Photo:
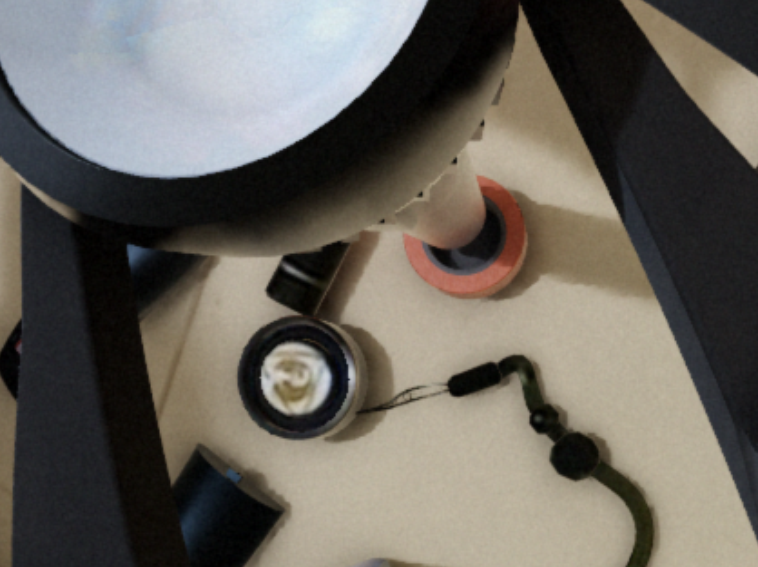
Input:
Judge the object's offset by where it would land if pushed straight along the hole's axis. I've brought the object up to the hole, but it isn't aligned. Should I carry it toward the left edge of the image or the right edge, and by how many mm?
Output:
The right edge, 5 mm
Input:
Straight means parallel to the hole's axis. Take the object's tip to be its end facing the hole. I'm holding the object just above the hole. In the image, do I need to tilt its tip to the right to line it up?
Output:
Yes
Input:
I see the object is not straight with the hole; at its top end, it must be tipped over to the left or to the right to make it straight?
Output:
It must be tipped to the left.
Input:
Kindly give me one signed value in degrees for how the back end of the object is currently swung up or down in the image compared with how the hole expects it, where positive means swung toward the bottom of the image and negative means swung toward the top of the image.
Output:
+8°
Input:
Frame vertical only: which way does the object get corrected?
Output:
Toward the bottom
